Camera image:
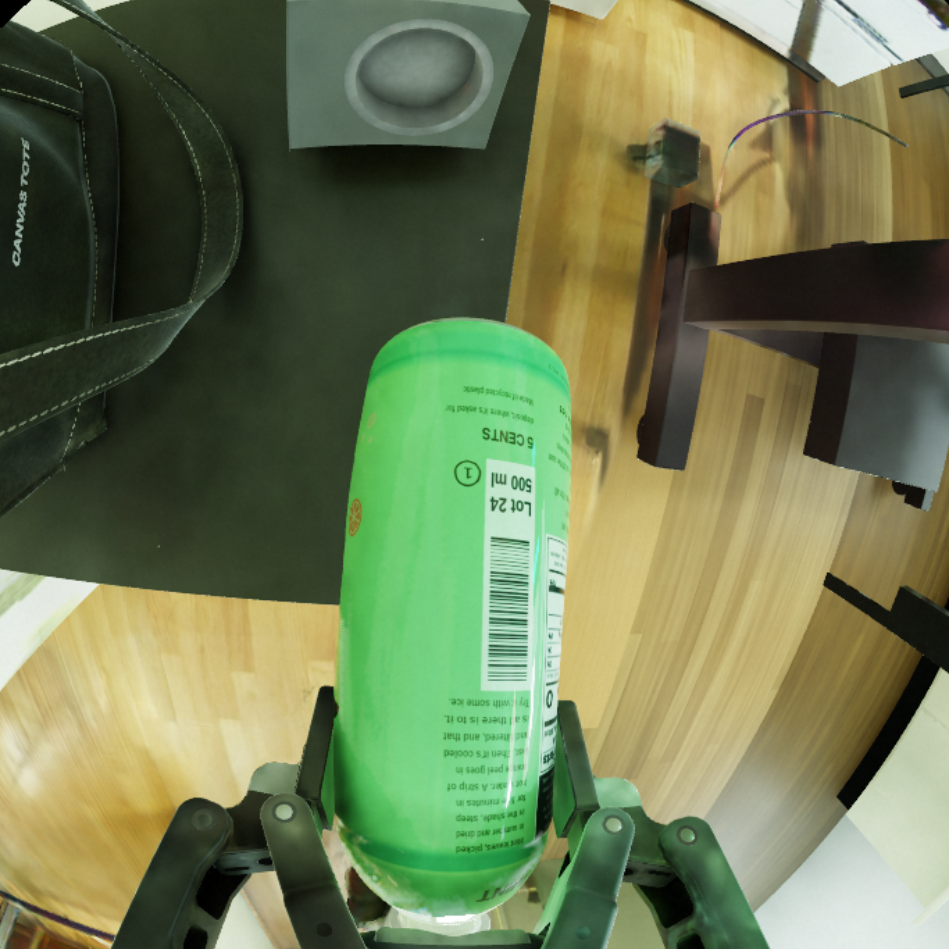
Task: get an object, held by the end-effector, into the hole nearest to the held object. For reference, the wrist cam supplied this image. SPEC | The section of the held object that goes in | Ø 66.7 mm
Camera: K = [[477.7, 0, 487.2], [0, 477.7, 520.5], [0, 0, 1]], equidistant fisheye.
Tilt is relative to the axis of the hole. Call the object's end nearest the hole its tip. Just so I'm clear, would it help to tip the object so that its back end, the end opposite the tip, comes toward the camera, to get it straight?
No

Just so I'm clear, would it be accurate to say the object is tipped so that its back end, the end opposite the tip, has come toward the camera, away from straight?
Yes

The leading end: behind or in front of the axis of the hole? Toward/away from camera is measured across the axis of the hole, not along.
Behind

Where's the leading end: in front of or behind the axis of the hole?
Behind

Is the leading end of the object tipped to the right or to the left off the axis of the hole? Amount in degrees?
13° right

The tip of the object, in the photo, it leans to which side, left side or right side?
right
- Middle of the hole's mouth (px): (419, 80)
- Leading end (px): (471, 366)
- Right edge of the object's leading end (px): (559, 368)
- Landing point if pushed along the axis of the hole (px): (421, 100)
